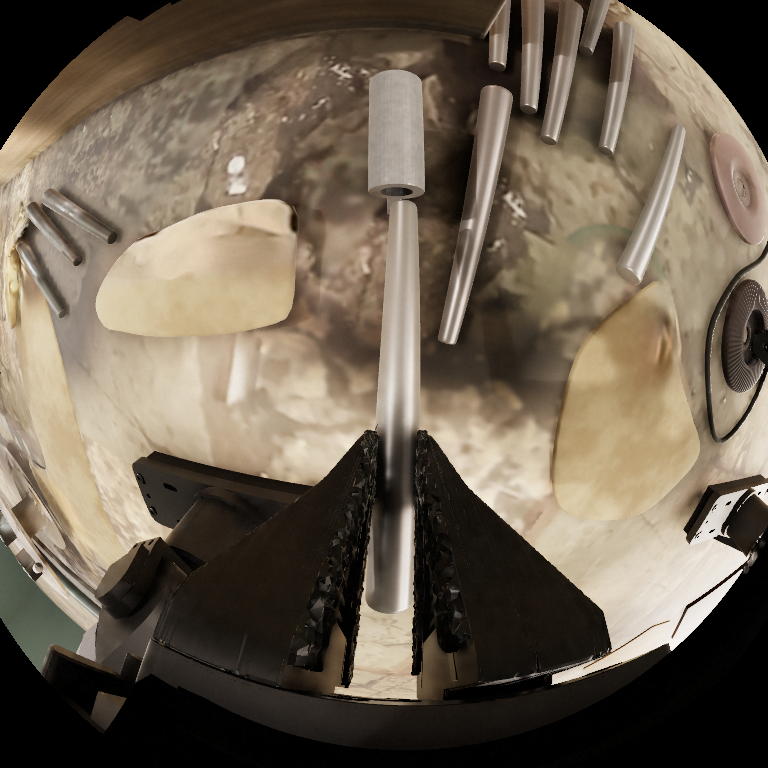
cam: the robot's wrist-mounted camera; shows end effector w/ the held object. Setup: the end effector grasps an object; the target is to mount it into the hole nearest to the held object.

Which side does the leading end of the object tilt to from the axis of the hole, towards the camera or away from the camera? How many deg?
away, 22°
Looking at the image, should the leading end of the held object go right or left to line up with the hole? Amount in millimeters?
left, 2.8 mm
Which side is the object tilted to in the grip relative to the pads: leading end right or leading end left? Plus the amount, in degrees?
left, 1°
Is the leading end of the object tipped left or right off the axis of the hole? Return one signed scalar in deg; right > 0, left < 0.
1
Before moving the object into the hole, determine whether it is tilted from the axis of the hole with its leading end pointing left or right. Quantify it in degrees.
right, 1°
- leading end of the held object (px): [403, 206]
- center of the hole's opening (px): [396, 191]
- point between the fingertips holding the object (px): [397, 446]
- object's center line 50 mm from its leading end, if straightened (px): [402, 330]
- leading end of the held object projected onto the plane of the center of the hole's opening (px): [403, 190]
